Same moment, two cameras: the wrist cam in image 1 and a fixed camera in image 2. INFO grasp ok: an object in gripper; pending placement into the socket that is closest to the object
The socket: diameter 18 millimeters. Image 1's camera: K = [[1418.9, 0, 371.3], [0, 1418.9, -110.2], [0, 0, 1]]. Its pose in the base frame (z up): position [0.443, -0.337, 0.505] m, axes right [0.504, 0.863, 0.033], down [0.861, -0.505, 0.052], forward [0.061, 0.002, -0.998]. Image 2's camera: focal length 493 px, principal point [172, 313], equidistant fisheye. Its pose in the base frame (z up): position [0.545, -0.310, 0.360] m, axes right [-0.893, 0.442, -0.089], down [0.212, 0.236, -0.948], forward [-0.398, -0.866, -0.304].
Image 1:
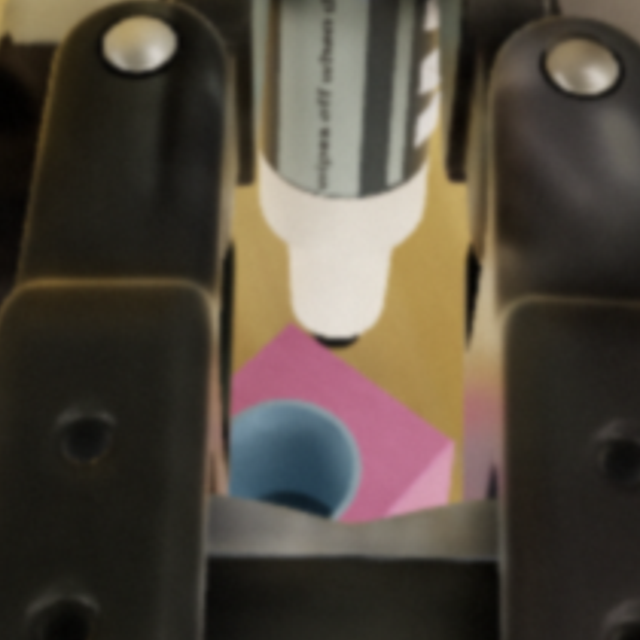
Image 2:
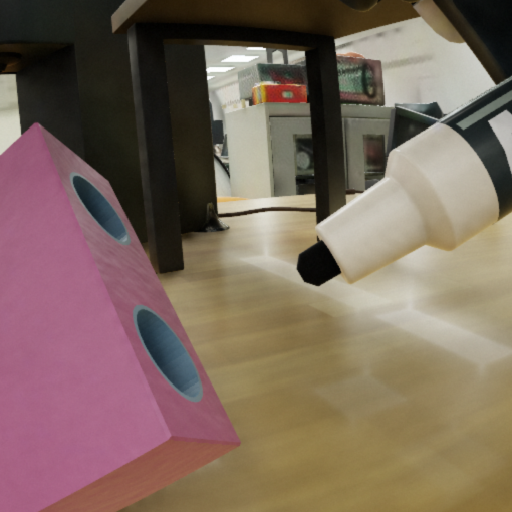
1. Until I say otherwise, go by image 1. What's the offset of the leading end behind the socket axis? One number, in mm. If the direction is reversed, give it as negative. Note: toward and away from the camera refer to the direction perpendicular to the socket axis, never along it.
-0.2

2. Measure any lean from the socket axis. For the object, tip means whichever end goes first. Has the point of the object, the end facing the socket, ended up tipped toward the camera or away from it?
Toward the camera

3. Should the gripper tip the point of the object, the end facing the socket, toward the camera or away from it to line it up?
Away from it

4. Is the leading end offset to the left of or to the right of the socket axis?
Right

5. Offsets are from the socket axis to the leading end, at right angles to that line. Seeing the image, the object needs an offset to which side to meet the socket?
The left
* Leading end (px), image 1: [335, 337]
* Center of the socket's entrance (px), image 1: [283, 466]
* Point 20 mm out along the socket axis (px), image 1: [283, 369]
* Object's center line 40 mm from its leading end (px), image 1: [348, 73]
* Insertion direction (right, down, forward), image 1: [-0.04, 0.82, 0.57]
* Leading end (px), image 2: [300, 275]
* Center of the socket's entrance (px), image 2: [169, 352]
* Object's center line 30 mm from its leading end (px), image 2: [457, 178]
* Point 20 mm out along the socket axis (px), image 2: [264, 288]
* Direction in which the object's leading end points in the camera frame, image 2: [-0.82, 0.51, 0.26]
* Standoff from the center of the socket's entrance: 26.2 mm
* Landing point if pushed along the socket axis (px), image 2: [165, 366]
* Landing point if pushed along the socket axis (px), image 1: [331, 467]
